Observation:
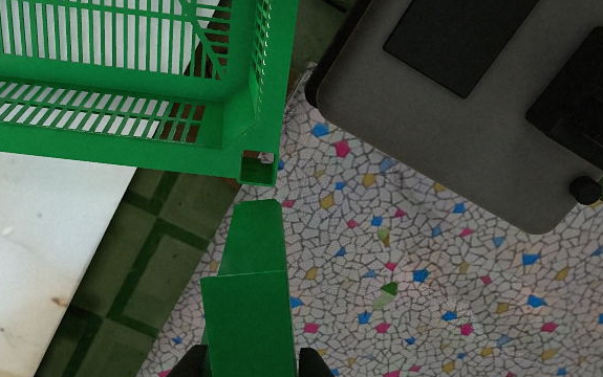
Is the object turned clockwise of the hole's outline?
No.
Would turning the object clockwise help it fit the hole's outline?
Yes.
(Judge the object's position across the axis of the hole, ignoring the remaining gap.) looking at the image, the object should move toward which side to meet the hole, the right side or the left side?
the left side
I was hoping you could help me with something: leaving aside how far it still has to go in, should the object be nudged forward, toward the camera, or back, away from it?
forward
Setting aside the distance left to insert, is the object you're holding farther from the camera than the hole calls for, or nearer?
Farther
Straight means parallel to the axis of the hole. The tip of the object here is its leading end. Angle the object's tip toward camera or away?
toward
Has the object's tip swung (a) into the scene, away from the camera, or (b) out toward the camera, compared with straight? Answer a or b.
a
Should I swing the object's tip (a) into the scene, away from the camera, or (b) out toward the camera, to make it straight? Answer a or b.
b
